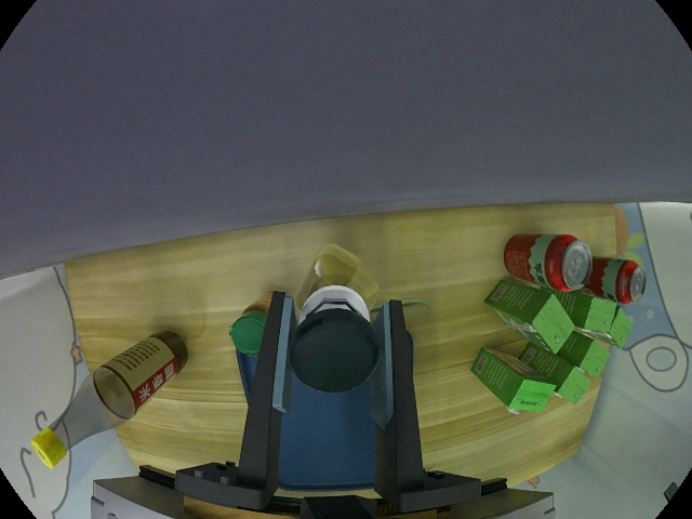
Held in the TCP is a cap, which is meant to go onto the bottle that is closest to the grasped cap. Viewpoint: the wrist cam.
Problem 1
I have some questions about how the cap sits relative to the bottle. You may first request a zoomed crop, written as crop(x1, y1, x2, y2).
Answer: crop(270, 260, 410, 400)
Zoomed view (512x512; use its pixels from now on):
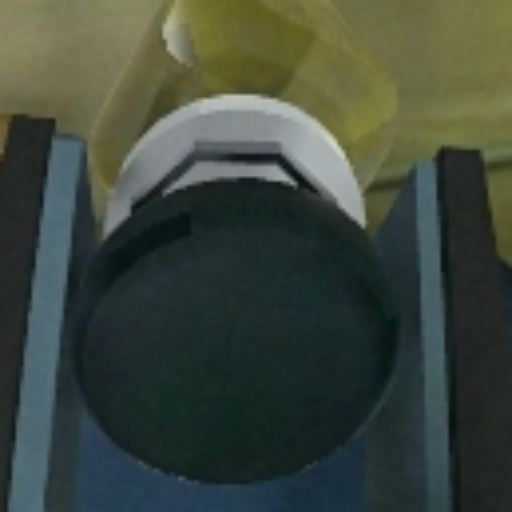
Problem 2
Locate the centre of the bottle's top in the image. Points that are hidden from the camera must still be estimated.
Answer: (234,252)
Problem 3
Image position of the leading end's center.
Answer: (234,321)
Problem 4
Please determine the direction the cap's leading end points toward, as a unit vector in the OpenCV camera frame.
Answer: [-0.06, -0.17, 0.98]
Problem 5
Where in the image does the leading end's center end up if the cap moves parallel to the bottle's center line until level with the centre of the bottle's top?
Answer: (235,252)
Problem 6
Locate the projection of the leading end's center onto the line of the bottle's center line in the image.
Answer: (233,321)
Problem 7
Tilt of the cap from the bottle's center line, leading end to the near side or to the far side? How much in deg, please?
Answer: 3.8° to the near side
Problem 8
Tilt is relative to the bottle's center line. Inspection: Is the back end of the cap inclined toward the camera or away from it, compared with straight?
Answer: The back end is inclined 3.8° away from the camera.
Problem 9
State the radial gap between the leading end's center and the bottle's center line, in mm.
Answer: 0.0
